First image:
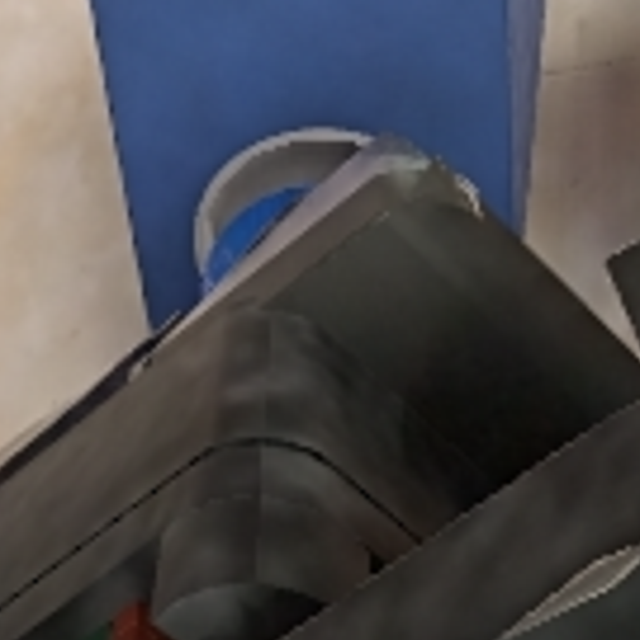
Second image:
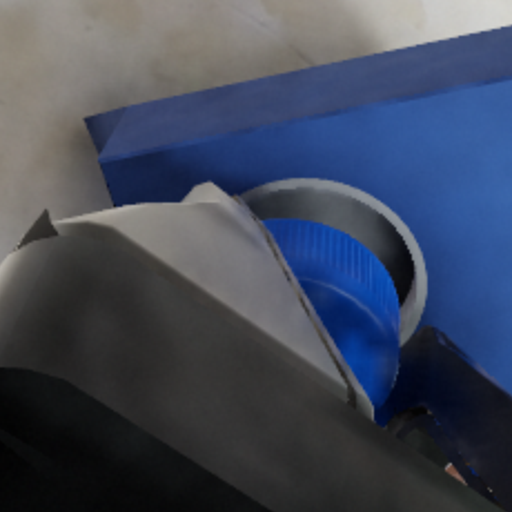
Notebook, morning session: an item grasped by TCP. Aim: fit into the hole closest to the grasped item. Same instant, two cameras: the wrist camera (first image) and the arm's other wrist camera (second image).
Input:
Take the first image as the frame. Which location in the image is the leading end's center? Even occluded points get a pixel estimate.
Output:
(323, 289)
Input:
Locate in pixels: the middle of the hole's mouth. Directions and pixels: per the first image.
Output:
(323, 244)
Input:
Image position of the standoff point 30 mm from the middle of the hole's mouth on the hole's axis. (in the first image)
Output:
(318, 394)
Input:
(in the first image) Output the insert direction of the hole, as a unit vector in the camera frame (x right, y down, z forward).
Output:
[0.04, -0.42, 0.91]
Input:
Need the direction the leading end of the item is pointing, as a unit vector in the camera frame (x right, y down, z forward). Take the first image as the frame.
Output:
[0.01, -0.41, 0.91]
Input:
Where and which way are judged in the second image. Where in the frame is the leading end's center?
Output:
(288, 315)
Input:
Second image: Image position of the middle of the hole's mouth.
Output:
(307, 286)
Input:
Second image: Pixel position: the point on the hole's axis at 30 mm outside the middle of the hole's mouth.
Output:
(292, 419)
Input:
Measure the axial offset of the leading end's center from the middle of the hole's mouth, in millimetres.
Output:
6.9 mm
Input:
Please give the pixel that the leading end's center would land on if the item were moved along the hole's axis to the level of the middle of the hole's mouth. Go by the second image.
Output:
(292, 288)
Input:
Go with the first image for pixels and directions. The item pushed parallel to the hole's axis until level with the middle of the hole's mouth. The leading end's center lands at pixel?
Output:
(324, 259)
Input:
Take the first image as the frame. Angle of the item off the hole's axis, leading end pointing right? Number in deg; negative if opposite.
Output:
-1.7
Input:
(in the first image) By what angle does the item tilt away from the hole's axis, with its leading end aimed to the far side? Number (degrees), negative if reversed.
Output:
1.0
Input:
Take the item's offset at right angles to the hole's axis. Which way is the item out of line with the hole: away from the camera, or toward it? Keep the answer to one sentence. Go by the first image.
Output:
It is out of line away from the camera.
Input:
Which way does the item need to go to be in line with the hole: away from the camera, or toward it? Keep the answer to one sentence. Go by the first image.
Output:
It needs to go toward the camera.
